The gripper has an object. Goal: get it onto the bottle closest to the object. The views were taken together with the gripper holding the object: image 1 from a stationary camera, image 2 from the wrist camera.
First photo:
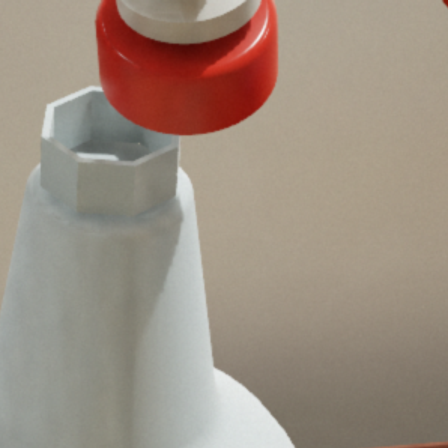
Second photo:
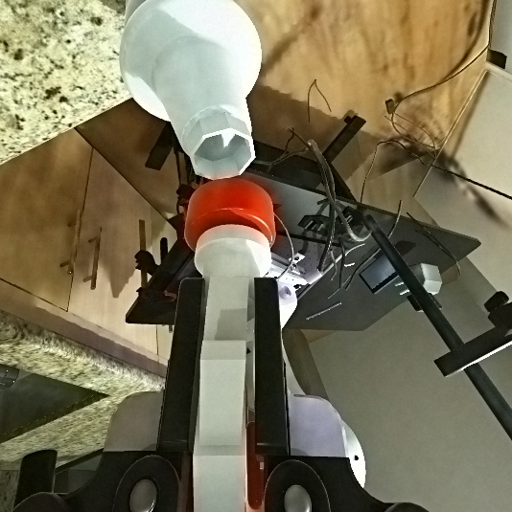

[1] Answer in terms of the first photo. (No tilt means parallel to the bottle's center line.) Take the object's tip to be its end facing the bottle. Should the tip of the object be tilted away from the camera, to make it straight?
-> No

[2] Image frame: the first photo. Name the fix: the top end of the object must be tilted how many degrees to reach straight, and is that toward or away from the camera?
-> 13 degrees away from the camera

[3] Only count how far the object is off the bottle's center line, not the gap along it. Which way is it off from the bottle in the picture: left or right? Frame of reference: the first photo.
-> Right

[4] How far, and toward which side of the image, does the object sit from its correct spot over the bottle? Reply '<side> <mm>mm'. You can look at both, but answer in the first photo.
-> right 13.7mm

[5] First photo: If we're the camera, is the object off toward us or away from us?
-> toward us

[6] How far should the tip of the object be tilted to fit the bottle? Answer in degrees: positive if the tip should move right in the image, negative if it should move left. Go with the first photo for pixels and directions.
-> -5°

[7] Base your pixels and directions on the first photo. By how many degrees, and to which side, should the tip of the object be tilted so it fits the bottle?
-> 5° to the left

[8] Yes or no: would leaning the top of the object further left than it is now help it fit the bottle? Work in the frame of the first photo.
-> no
